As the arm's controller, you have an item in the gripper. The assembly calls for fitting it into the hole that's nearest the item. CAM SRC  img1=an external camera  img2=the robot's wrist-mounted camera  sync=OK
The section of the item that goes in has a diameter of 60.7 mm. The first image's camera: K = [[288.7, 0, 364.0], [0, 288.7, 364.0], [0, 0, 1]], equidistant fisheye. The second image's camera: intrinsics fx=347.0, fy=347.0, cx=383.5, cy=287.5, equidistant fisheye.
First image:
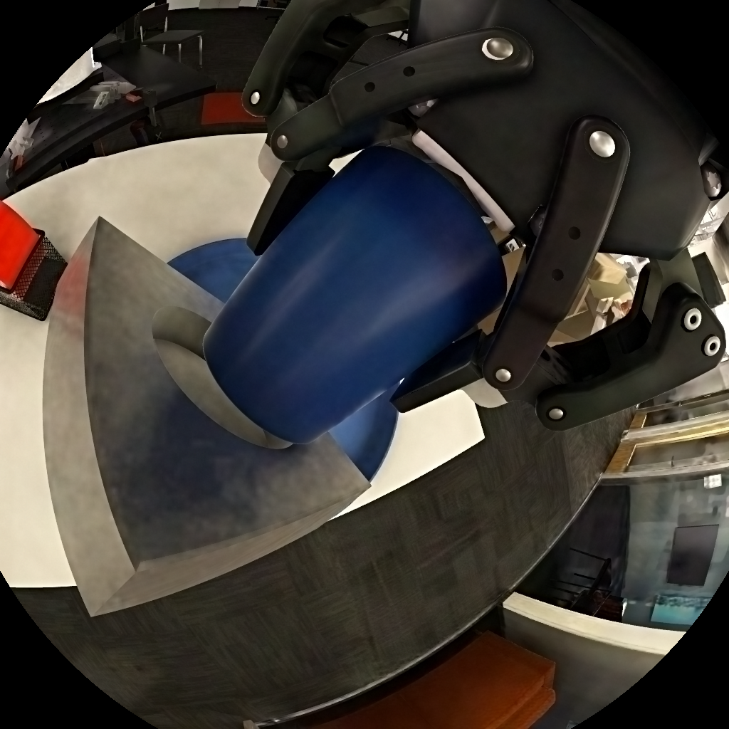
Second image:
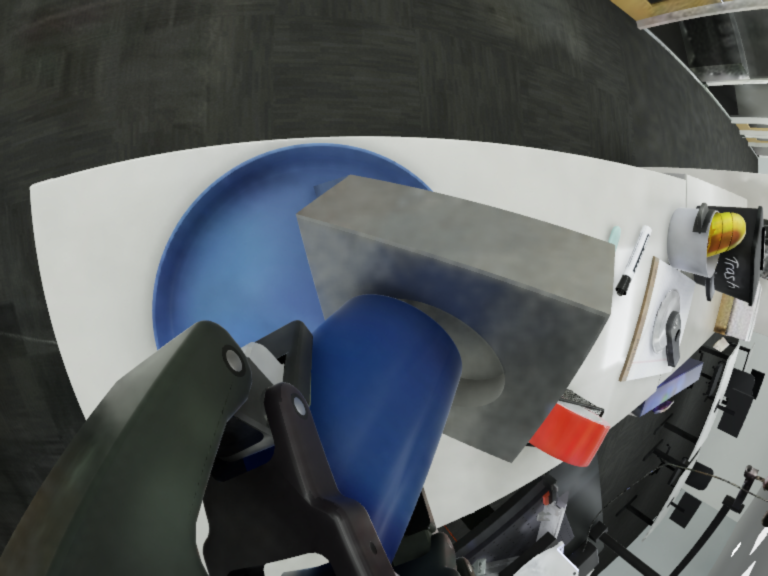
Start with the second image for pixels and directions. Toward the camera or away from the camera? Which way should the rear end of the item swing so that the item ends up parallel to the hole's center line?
Away
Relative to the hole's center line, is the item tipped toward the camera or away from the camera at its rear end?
Toward
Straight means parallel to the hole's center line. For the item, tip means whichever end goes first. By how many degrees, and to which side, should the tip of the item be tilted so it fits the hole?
2° to the right
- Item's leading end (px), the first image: (261, 384)
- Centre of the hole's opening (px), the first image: (230, 371)
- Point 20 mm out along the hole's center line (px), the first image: (268, 331)
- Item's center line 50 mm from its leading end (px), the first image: (359, 290)
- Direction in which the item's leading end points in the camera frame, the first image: [-0.73, 0.67, 0.07]
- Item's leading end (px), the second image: (398, 345)
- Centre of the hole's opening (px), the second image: (429, 359)
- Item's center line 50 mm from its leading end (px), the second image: (332, 444)
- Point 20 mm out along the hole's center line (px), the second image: (406, 396)
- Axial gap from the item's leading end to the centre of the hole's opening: 3 mm
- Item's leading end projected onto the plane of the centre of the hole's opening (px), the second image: (401, 341)
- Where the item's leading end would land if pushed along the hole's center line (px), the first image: (257, 389)
